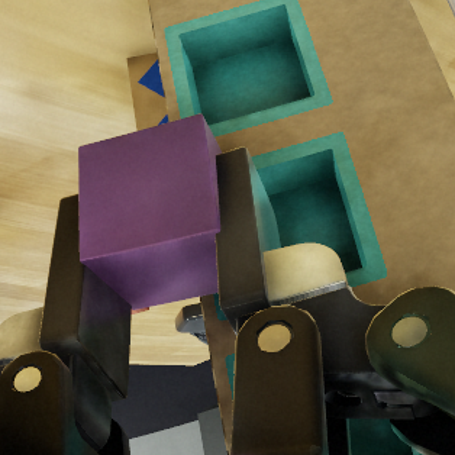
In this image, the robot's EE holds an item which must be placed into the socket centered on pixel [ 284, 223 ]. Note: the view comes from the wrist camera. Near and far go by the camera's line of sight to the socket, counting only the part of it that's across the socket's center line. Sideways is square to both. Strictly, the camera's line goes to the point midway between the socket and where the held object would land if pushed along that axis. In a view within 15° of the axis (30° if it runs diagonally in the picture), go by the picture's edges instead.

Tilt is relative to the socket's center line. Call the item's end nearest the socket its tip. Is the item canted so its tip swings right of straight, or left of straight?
Right
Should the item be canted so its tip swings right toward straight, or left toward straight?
Left
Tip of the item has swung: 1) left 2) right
2
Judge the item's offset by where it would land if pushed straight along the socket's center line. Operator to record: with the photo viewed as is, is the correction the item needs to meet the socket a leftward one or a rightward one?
Rightward
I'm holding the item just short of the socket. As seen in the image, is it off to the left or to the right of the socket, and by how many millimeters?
To the left, 20.0 mm
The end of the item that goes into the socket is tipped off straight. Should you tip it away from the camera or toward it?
away
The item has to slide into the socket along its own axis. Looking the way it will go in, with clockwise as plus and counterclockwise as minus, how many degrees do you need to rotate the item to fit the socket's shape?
-2°
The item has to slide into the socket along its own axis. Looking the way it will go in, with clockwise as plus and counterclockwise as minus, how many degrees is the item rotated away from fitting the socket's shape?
+2°
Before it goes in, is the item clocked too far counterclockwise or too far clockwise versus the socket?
clockwise
